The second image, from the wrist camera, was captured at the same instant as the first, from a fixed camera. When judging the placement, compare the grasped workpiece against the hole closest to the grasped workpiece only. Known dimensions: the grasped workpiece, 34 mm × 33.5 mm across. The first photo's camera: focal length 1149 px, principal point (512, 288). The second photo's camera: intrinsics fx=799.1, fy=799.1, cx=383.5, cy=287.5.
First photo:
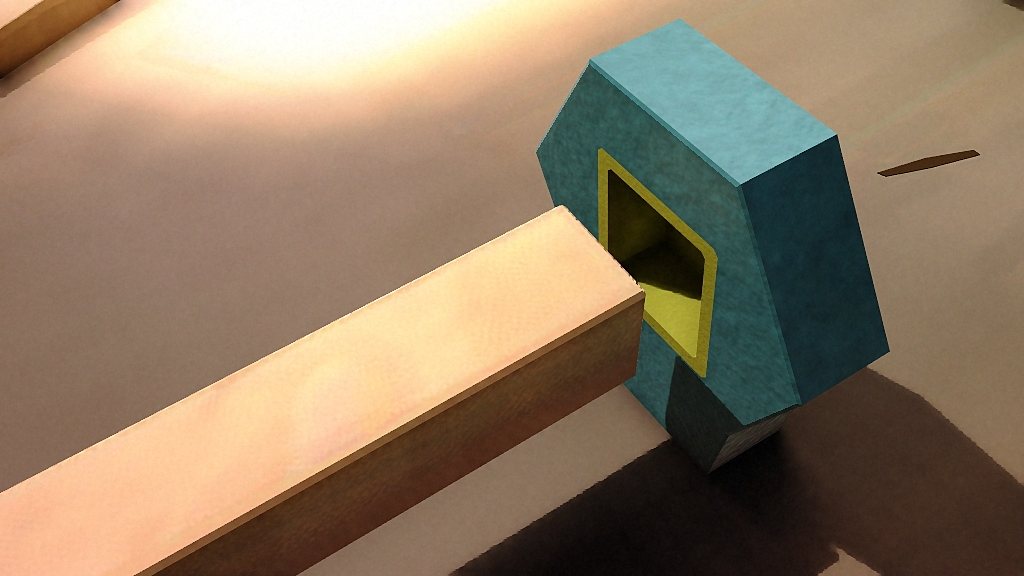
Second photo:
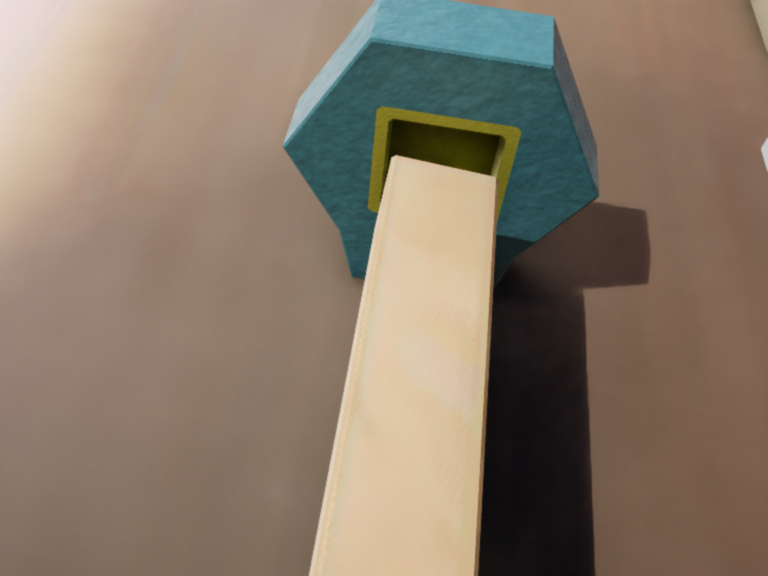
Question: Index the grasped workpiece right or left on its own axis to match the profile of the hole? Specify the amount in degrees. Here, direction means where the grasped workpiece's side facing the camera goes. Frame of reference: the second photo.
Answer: 5° left

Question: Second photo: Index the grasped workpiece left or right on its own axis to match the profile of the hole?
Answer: left

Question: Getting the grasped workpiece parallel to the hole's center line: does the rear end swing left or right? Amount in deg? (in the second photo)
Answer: 1° left

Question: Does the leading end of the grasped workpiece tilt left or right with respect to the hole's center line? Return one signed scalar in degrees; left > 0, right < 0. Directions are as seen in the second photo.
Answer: 1

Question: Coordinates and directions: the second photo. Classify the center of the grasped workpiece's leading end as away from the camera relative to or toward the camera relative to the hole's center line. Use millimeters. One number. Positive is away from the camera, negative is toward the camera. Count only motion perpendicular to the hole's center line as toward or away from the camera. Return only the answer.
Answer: -0.3

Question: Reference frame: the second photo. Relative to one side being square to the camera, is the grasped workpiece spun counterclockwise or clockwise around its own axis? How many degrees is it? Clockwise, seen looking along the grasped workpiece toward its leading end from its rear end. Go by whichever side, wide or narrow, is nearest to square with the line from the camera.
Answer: 7° clockwise
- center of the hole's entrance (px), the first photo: (652, 264)
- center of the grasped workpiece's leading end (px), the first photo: (600, 290)
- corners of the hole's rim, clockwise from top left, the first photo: (607, 166), (705, 255), (695, 360), (607, 272)
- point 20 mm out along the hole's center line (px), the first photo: (585, 299)
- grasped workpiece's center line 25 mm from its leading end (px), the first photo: (515, 337)
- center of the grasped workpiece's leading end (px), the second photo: (434, 203)
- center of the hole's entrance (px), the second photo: (439, 172)
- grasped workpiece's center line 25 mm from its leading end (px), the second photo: (427, 261)
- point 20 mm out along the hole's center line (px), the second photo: (433, 214)
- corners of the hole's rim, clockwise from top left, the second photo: (388, 118), (506, 136), (485, 221), (379, 204)
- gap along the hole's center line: 15.5 mm
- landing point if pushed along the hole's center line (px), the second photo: (439, 171)
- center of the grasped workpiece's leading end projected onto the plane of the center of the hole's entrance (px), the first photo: (651, 263)
